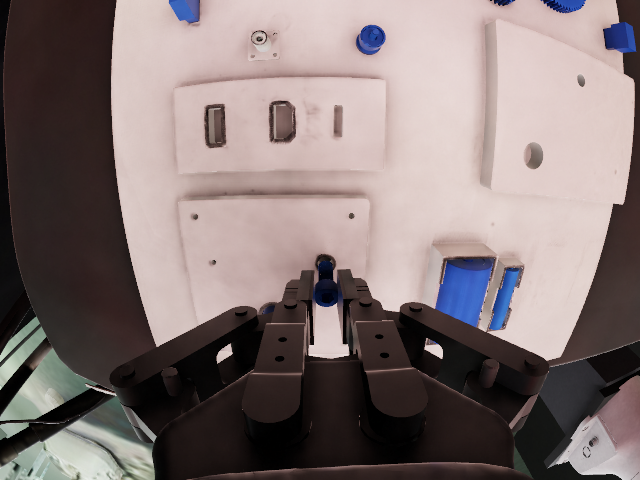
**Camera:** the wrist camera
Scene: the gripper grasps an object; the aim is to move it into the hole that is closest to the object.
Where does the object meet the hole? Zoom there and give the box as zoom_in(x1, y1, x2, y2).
zoom_in(260, 230, 360, 330)
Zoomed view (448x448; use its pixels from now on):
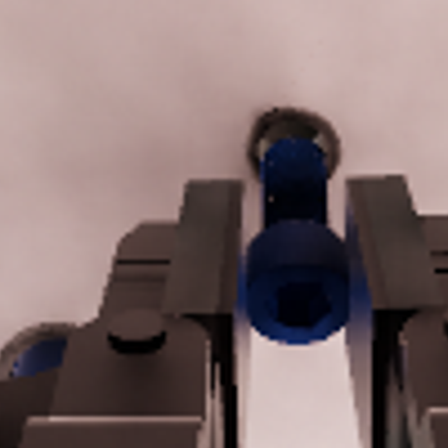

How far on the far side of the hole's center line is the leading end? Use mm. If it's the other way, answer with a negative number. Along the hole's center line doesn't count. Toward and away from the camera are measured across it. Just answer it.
-0.3

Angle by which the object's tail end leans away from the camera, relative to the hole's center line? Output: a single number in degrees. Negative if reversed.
10

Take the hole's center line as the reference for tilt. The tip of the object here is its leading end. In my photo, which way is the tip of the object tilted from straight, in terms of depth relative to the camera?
Toward the camera
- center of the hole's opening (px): [292, 151]
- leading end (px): [293, 160]
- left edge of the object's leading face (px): [261, 162]
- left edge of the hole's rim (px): [258, 153]
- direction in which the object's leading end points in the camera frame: [-0.01, -0.51, 0.86]
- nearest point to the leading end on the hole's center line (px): [293, 162]
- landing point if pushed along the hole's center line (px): [292, 149]
